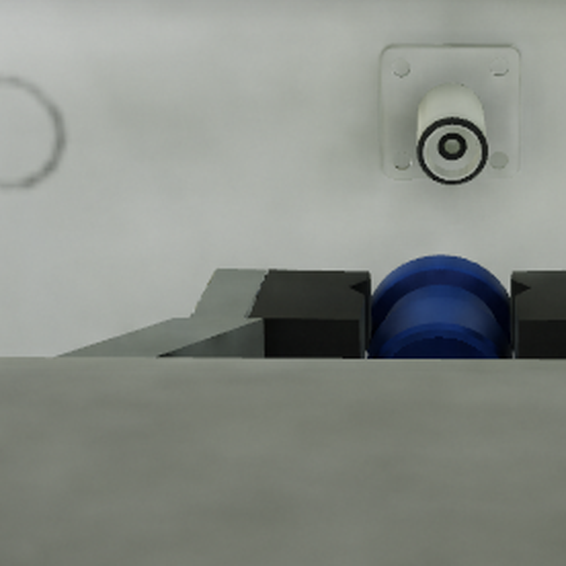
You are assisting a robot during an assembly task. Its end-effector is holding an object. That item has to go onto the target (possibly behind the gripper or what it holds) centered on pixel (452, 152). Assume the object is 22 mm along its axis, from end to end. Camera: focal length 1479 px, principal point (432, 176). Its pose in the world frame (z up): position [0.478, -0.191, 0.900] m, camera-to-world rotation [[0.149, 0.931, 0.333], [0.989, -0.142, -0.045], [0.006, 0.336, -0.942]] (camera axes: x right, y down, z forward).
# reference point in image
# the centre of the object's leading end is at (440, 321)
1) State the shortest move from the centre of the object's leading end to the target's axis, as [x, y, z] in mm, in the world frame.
[-6.2, 2.7, 0.0]
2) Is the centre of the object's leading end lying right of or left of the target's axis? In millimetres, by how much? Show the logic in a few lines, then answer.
Leading end at (440, 321), target at (452, 152)
Gap along the axis ≈ 32.6 mm
Pushed straight on, it lands at (437, 204)
Its miss has a component of 16.8 px left
Scale that way ≈ 8.46 px/mm
Offset = 16.8 / 8.46 = 2.0 mm
Final answer: Left, 2.0 mm
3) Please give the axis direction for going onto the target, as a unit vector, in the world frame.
[0.00, 0.00, -1.00]
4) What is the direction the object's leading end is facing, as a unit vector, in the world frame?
[0.01, 0.02, -1.00]
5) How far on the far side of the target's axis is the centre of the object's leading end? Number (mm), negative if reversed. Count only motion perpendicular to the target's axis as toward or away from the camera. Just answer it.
6.4
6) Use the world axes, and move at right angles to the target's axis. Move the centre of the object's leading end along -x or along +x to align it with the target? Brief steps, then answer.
Move right ≈ 2.0 mm, along [0.11, 0.99, 0.00]
Move farther from the camera ≈ -6.4 mm, along [0.99, -0.11, 0.00]
x: 2.0 × 0.11 + -6.4 × 0.99 = -6.1 mm
Final answer: -x
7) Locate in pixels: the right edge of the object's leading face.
(515, 319)
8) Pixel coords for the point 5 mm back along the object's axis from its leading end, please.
(440, 344)
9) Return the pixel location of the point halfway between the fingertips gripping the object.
(440, 341)
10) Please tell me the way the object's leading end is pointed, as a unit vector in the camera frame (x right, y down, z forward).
[0.01, -0.33, 0.94]
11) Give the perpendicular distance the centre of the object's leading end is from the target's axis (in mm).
6.7 mm
